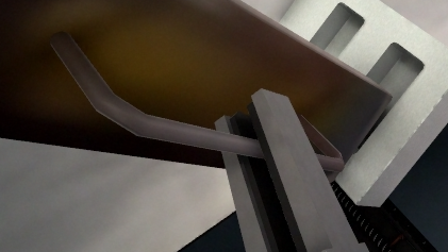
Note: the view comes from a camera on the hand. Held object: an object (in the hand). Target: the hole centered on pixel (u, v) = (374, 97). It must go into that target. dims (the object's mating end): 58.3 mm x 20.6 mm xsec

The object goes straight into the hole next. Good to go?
No. Turn the object 3° clockwise, as seen from its back end. Shift the object 21.6 mm up in the image and 4.3 mm closer to the camera. Then guide it straight in.
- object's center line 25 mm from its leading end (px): (328, 122)
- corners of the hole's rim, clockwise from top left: (393, 40), (426, 64), (354, 156), (326, 126)
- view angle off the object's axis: 28°
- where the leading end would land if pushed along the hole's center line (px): (353, 130)
